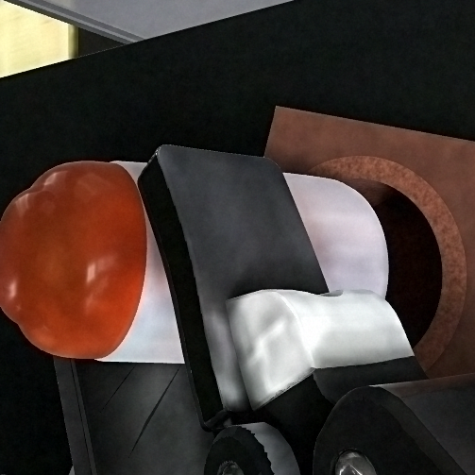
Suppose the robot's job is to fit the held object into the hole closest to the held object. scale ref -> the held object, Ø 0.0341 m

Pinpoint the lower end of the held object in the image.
(331,270)

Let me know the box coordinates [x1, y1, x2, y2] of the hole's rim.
[272, 179, 442, 371]

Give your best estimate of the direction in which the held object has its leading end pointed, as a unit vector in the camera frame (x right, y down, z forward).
[0.76, 0.11, 0.64]

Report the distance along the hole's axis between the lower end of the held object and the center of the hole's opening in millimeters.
8.3 mm

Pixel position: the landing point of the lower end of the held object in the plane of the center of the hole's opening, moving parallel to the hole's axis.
(351,270)

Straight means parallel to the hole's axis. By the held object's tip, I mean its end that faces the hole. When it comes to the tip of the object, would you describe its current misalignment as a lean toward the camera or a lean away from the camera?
Toward

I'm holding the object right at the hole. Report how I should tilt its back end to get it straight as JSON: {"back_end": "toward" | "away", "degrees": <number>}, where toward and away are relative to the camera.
{"back_end": "toward", "degrees": 18}

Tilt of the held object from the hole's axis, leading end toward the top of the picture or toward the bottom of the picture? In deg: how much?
0°

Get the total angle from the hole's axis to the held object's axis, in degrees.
18
